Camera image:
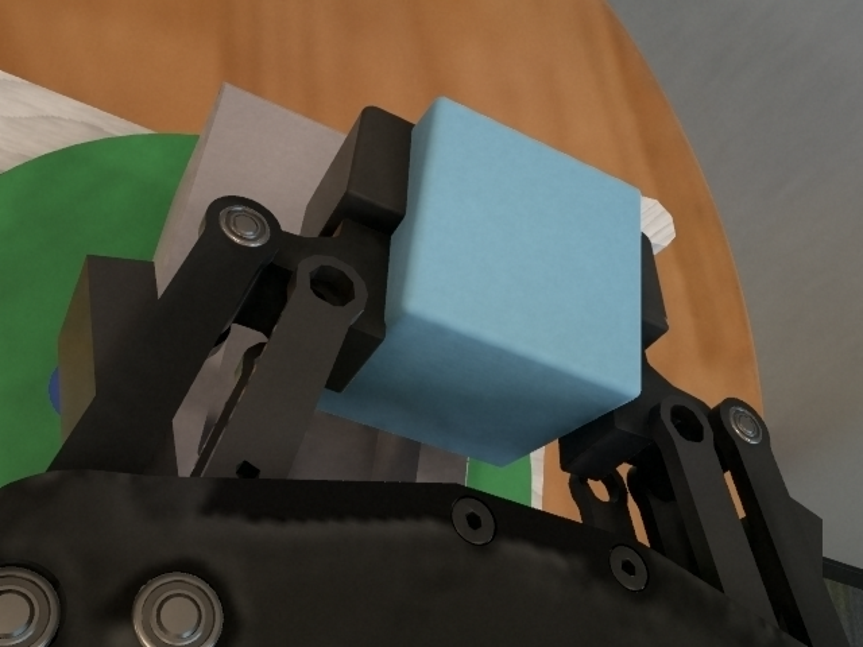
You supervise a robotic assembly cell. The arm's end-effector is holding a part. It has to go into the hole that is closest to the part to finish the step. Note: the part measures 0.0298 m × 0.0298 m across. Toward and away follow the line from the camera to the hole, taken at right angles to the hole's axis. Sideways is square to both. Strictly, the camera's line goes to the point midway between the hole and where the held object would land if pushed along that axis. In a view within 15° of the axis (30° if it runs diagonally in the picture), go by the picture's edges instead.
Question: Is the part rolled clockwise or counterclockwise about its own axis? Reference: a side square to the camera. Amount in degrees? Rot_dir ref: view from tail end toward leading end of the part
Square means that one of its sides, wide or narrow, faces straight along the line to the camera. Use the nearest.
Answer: Counterclockwise, 35 deg

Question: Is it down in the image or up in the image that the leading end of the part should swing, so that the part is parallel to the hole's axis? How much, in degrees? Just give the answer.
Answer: Down, 1 deg

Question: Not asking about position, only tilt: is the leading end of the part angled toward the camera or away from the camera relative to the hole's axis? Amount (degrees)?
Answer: Away, 1 deg

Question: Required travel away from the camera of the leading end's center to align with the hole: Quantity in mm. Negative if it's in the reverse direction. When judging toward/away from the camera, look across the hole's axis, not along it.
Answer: -9.6

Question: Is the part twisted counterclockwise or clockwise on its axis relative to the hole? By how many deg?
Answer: 0 deg
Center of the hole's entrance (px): x=328, y=387
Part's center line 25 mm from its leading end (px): x=516, y=259
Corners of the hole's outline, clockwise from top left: x=248, y=261, x=435, y=329, x=411, y=518, x=195, y=457
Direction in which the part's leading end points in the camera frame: [-0.46, 0.40, 0.79]
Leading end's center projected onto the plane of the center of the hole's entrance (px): x=389, y=370
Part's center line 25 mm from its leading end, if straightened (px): x=516, y=256
